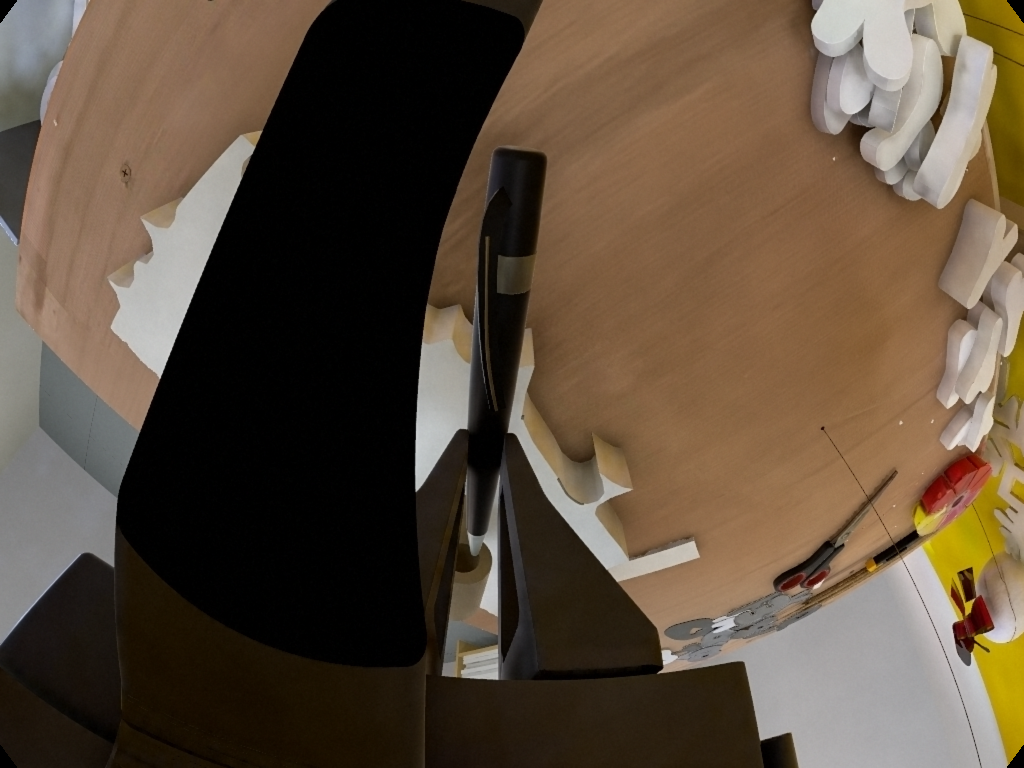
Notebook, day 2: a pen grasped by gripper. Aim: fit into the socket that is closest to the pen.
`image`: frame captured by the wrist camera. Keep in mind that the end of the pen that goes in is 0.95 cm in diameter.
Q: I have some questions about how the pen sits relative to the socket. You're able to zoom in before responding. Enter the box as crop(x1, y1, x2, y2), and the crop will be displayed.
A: crop(410, 490, 520, 600)
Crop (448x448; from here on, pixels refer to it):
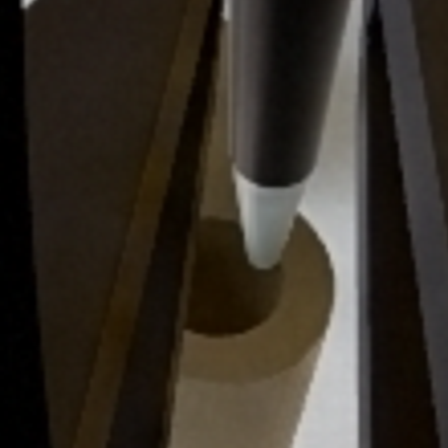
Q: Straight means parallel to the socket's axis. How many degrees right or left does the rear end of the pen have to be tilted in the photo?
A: 3° right.
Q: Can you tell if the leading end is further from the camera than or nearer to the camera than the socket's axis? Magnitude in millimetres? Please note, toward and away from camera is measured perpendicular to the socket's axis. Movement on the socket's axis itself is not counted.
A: further, 3 mm
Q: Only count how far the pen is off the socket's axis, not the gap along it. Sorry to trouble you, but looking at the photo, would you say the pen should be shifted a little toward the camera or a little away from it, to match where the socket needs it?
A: toward
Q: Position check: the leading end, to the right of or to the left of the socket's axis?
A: right
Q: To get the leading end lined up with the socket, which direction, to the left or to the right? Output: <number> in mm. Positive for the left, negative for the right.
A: +4
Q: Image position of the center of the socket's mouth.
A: (214, 275)
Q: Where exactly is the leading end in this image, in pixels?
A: (263, 260)
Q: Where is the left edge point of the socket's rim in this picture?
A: (145, 261)
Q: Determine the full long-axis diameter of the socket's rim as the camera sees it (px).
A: 142 px
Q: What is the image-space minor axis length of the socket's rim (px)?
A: 118 px
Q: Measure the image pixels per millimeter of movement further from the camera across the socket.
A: 8.5
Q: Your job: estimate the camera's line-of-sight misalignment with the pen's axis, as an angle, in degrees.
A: 30 deg
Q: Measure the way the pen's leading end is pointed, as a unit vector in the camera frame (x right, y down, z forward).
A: [-0.11, 0.79, 0.60]
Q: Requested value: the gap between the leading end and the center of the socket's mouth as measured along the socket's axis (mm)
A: 0 mm
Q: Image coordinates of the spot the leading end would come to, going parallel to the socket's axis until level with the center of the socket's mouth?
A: (262, 262)
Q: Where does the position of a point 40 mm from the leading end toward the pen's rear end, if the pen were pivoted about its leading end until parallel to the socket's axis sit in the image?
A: (317, 18)
